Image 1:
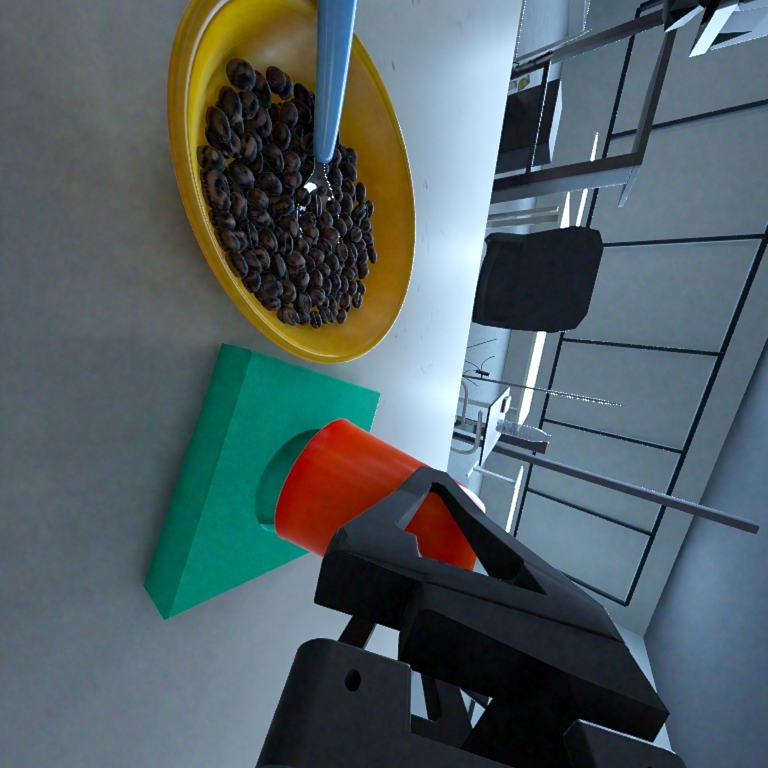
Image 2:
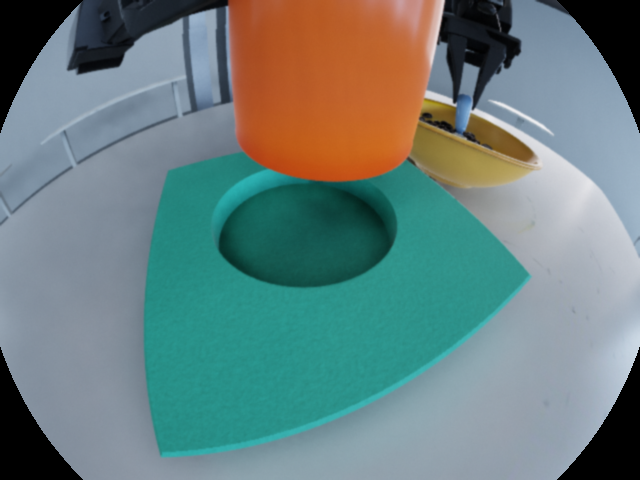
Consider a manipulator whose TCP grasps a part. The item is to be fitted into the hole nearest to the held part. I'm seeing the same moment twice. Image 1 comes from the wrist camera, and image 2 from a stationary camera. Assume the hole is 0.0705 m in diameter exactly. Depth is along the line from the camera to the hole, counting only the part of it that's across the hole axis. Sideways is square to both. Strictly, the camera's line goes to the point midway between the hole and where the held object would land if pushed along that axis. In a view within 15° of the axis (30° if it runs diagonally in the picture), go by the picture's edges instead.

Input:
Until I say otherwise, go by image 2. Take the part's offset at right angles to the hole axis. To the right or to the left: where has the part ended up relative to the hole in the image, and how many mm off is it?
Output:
To the right, 7 mm

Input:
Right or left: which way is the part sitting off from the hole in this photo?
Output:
right

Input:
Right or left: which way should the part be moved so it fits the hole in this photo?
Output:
left

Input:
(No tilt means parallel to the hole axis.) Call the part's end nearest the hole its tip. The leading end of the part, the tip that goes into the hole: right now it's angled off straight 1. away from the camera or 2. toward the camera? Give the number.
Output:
1

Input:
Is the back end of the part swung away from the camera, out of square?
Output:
No

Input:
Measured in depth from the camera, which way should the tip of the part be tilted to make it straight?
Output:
Toward the camera

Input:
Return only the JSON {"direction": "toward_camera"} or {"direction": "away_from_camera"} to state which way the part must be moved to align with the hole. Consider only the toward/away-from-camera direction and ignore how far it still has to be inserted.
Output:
{"direction": "toward_camera"}

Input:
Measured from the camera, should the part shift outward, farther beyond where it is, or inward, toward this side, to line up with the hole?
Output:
Inward

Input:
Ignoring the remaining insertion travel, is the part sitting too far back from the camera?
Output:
Yes.
